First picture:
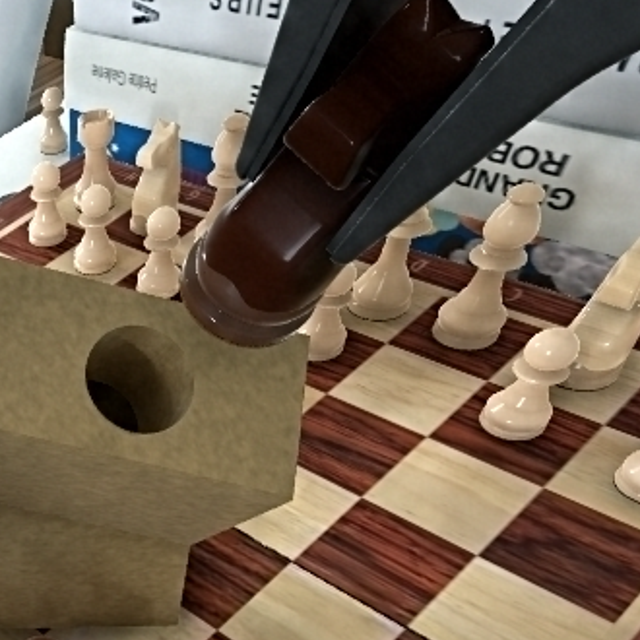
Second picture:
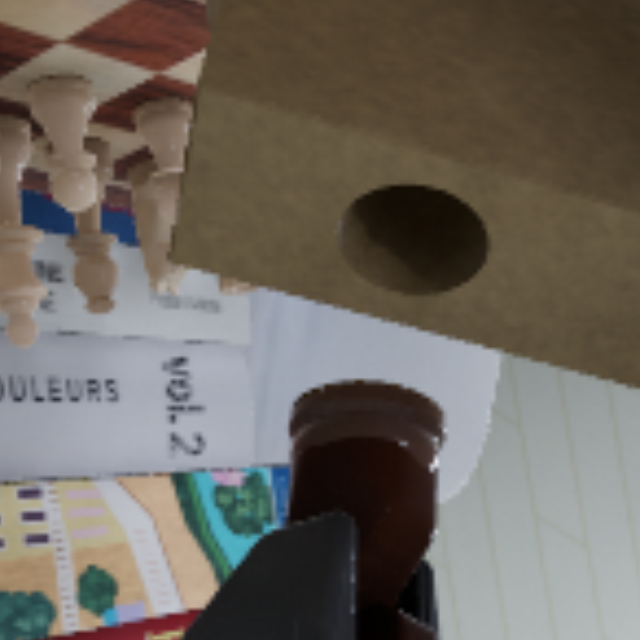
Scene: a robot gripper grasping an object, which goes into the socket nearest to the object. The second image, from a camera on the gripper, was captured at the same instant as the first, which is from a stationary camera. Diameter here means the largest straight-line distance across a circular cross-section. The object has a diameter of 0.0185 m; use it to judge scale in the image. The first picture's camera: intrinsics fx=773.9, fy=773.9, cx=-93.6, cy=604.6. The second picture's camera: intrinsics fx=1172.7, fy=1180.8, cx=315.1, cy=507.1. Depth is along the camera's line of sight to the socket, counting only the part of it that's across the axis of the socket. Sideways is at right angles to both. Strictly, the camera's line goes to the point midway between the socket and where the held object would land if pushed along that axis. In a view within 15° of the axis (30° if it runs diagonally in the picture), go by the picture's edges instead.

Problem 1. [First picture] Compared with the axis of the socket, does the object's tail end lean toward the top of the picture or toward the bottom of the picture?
Up
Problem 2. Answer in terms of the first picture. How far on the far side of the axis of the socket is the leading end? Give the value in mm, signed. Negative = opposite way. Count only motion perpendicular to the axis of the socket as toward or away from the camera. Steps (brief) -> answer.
The first picture: leading end at (243, 290), socket at (140, 378)
The second picture: leading end at (367, 418), socket at (412, 242)
Let g be the gap along the axis, d the offset away from the first picture's camera, and s the offset downward in the first picture
s ≈ 1.5 mm
In the first picture it looks 17.3 mm out along the axis: 0.56 g + 0.83 d - 0.01 s = 17.3
In the second picture it looks -2.2 mm across the axis (right is positive): -0.71 d - 0.7 s = -2.2
Solving: g = 28.5 mm, d = 1.6 mm
So: 1.6
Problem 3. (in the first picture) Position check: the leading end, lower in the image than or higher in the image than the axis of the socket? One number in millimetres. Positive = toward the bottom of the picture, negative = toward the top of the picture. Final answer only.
1.5
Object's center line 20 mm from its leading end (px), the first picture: (327, 174)
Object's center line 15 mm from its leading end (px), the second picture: (360, 537)
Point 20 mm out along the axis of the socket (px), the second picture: (394, 364)
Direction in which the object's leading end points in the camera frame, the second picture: [0.07, -0.92, 0.40]
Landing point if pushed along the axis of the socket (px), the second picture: (395, 241)
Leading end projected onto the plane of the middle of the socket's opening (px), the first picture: (152, 379)
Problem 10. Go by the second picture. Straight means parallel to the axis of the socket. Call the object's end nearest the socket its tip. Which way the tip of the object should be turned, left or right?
It should be turned to the right.
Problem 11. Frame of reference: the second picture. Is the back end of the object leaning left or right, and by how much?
Right, 5°
